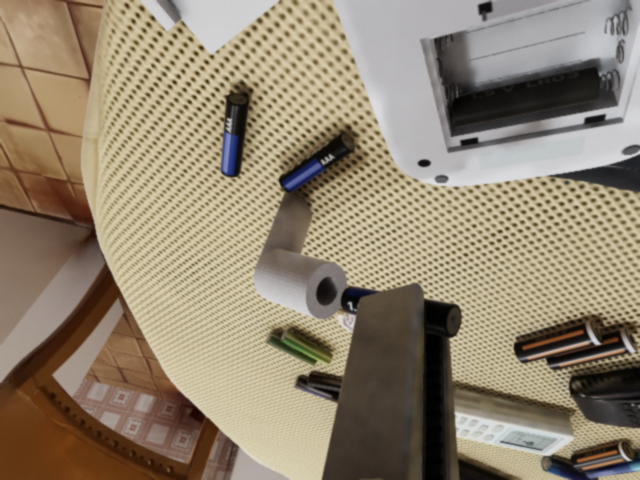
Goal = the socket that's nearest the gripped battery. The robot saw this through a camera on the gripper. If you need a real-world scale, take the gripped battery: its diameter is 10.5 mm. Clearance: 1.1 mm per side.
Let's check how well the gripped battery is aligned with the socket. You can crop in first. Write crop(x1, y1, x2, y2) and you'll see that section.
crop(250, 240, 390, 380)
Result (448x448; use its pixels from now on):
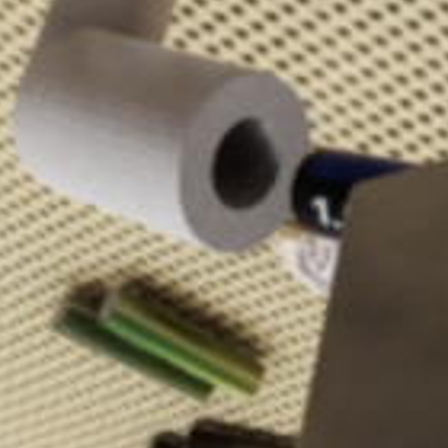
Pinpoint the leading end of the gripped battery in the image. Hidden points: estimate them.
(317, 190)
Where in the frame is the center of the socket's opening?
(247, 163)
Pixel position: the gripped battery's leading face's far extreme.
(344, 199)
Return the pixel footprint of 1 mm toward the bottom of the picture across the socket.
7.6
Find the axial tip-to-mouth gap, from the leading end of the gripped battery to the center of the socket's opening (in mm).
20.4 mm
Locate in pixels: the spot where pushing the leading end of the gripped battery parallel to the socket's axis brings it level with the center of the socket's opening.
(201, 153)
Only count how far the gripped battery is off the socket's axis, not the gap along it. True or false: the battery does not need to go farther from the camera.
False
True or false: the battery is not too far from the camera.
True
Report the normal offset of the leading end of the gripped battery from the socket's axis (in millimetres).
8.8 mm
